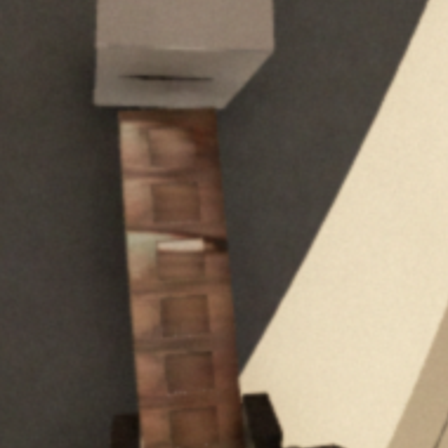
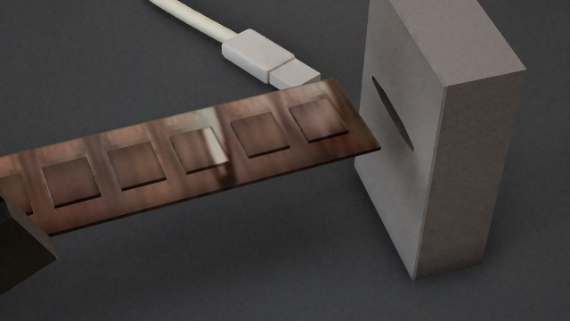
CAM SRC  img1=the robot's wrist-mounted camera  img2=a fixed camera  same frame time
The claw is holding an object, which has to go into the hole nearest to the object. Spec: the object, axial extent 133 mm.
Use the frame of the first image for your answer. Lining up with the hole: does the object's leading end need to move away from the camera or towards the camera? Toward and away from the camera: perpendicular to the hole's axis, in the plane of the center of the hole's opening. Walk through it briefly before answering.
The first image: leading end at (166, 109), hole at (166, 78)
The second image: leading end at (357, 112), hole at (392, 112)
Let g be the gap along the axis, d the offset away from the first image's camera, and s the offset to the right in the first image
s ≈ 0.1 mm
In the first image it looks 8.9 mm out along the axis: 0.97 g + 0.25 d = 8.9
In the second image it looks -1.9 mm across the axis (down is positive): 0.77 d + 0.64 s = -1.9
Solving: g = 9.8 mm, d = -2.6 mm
Final answer: away
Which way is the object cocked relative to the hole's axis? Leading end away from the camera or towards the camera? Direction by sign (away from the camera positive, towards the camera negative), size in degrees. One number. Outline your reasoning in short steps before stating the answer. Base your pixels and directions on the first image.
If it were straight, the object would be seen about 78° from end-on
It's seen about 77° from end-on
Its tail end leans 78 - 77 = 1° towards the camera, so its leading end points away from the camera
Final answer: 1
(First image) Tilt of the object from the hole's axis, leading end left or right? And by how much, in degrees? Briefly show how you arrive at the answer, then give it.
Leading end at (166, 109)
50 mm back along its center line: (180, 285)
If it were straight, that would be at (166, 285)
The difference has a component of 14.3 px right
At about 3.66 px/mm, that's 14.3 / 3.66 = 3.9 mm
Its tail end leans asin(3.9 / 50) = 4° that way, so its leading end points left
Final answer: left, 4 degrees
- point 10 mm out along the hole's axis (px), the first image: (166, 111)
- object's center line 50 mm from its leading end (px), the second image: (170, 159)
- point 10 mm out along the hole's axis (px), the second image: (356, 120)
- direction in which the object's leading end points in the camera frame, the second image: [0.92, -0.24, 0.30]
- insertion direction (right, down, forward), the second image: [0.95, -0.21, 0.23]
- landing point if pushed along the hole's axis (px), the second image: (392, 104)
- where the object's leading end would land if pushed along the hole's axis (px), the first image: (167, 76)
